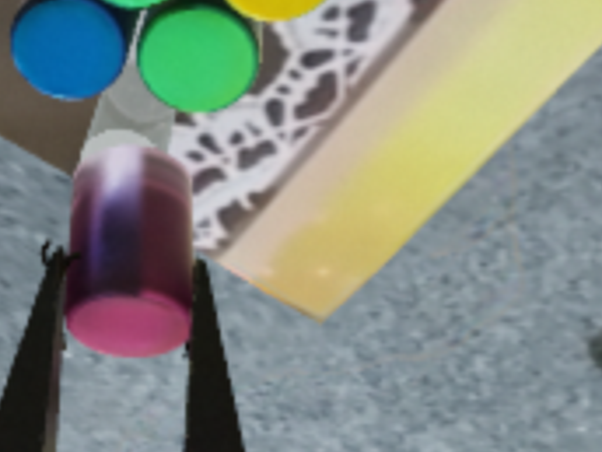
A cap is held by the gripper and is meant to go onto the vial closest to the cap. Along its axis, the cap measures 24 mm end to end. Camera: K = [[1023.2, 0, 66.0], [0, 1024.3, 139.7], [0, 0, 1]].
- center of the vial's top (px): [121, 166]
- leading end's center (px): [132, 183]
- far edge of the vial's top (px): [113, 200]
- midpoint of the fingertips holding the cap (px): [124, 250]
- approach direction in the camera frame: [0.18, -0.50, 0.85]
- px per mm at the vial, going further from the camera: 5.7
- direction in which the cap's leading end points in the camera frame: [0.06, -0.75, 0.66]
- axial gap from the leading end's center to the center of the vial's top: 0.5 cm
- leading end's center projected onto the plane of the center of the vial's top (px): [136, 164]
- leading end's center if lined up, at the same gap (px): [116, 185]
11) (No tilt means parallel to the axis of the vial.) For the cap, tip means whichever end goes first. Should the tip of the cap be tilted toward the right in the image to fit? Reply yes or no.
yes
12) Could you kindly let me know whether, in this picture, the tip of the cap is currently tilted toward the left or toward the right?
The tip is tilted toward the left.
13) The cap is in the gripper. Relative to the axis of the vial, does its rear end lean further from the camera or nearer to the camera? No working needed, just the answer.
further
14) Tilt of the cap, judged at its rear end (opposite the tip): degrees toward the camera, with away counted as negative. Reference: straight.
-17°
